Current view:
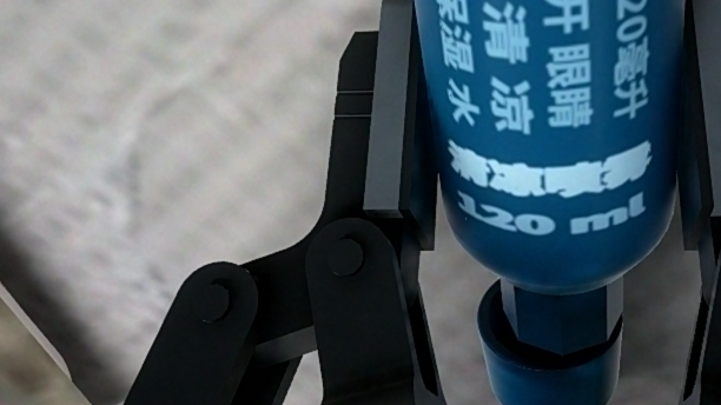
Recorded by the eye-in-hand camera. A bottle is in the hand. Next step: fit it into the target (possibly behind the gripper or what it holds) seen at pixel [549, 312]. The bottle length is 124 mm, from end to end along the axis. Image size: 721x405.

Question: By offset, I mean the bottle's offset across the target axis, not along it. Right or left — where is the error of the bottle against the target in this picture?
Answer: Right
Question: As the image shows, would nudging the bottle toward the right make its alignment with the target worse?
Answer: Yes
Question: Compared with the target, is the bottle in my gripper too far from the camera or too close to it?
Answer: It's too close to the camera.
